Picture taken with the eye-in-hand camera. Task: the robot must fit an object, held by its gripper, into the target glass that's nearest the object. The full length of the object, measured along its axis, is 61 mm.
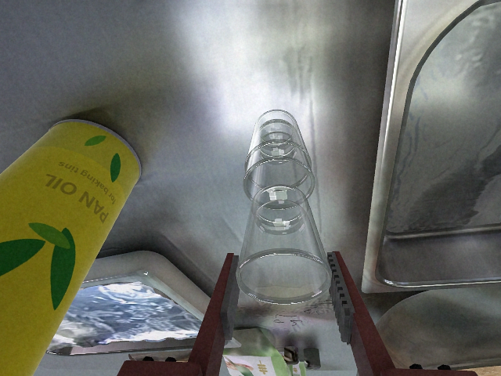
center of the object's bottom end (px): (279, 204)
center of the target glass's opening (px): (278, 187)
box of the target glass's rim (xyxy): [245, 161, 312, 208]
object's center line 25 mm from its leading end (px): (280, 231)
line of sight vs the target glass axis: 44°
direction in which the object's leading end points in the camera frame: [0.05, -0.64, 0.77]
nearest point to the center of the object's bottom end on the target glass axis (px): (279, 197)
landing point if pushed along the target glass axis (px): (278, 194)
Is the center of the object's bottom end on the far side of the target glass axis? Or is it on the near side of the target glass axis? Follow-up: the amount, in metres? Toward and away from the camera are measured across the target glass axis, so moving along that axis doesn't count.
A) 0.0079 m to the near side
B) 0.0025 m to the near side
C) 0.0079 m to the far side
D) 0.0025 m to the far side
C
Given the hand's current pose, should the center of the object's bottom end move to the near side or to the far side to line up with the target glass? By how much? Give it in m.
0.0079 m to the near side
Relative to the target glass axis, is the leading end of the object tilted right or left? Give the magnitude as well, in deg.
0°
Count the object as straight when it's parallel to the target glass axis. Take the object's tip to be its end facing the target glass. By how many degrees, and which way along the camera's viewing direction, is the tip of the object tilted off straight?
5° away from the camera
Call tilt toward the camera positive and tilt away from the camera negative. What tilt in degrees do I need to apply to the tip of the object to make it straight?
+5°
